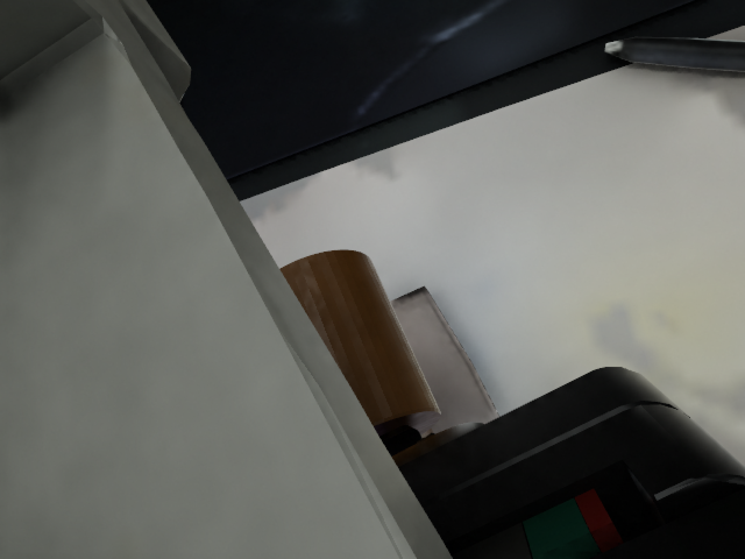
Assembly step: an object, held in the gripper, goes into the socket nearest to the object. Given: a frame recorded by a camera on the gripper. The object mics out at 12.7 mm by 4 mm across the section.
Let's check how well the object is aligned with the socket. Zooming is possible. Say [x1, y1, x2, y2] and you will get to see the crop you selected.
[270, 339, 490, 559]
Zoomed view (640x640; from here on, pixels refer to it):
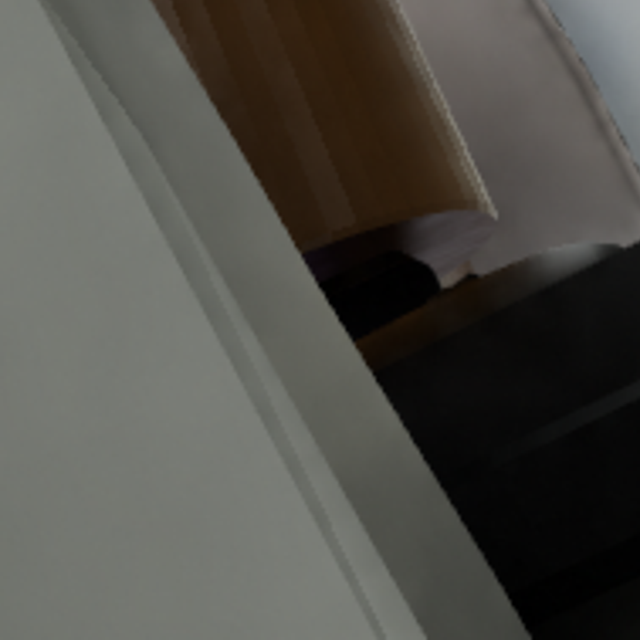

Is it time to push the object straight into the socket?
Not yet. Tilt the object's tail end 3° toward the viewer, pivoting on its leading end. Roll it 9° anticlockwise, as seen from its tail end. Move the object 3.6 mm to the left and 1.9 mm away from the viewer. Then guide it straight in.
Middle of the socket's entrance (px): (302, 306)
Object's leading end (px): (348, 289)
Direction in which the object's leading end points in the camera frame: [-0.40, -0.84, 0.38]

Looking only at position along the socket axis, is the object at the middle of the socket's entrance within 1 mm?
Yes
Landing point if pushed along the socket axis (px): (345, 282)
